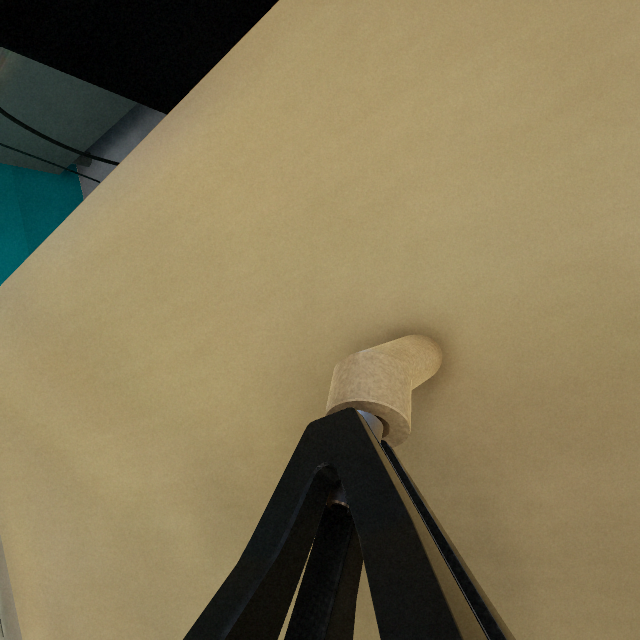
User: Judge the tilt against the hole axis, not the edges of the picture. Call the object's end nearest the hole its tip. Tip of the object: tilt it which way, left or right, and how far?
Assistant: 6° to the left

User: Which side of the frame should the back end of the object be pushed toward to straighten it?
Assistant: Right

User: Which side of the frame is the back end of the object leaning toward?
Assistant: Left

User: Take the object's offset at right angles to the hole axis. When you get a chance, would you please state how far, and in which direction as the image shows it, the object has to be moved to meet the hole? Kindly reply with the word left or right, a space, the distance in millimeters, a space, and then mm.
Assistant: right 1.6 mm

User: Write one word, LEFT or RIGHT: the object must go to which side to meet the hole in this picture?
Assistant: RIGHT

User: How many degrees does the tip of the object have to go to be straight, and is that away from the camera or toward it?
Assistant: 3°, away from the camera

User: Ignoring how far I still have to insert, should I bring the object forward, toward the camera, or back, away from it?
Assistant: I should bring it back.
